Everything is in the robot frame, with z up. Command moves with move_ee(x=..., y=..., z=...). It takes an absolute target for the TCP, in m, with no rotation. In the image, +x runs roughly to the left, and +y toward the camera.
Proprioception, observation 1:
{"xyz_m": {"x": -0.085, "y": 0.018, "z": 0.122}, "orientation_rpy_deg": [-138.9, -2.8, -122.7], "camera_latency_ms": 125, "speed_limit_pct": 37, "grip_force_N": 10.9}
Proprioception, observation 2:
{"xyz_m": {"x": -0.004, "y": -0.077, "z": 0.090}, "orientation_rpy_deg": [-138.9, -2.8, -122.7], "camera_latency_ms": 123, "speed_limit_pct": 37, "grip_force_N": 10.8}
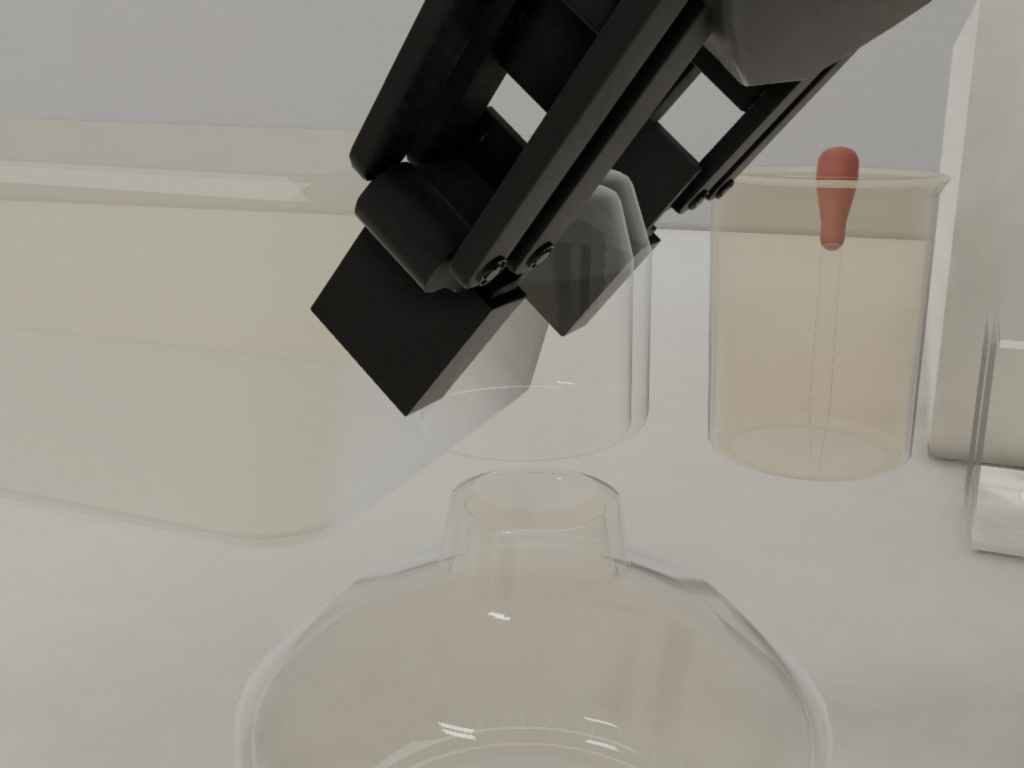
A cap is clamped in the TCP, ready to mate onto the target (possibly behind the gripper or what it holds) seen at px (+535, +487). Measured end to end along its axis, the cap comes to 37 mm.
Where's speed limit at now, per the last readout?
37%
